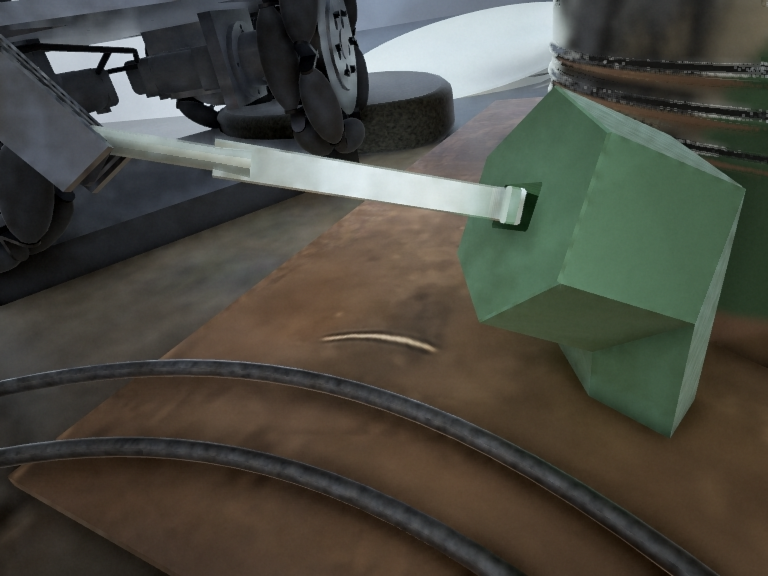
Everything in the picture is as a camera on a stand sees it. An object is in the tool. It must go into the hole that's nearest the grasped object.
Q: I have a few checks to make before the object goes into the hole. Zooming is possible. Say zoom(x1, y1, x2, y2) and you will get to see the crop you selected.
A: zoom(240, 10, 690, 460)
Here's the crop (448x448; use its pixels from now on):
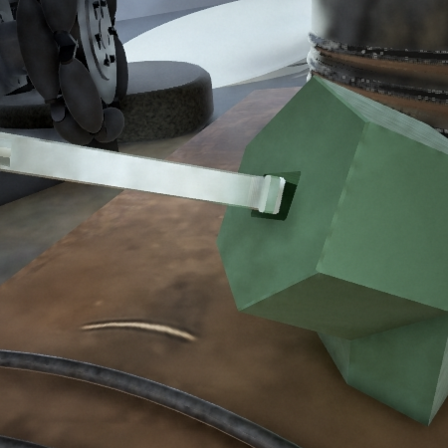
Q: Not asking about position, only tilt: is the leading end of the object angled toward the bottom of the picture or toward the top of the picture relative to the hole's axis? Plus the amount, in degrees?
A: 9 degrees up
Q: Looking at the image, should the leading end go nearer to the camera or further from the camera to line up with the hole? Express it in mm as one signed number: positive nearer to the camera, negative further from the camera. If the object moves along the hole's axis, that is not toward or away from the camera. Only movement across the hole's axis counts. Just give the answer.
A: -9.1
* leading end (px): (274, 195)
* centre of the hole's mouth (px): (273, 195)
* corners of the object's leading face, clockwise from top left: (266, 177), (291, 179), (283, 215), (260, 210)
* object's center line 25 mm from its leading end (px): (178, 180)
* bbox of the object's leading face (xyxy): [260, 177, 291, 215]
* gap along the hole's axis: 4.6 mm
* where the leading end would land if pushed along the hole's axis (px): (290, 201)
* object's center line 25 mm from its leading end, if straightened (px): (182, 163)
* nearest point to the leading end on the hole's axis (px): (259, 190)
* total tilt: 9 degrees
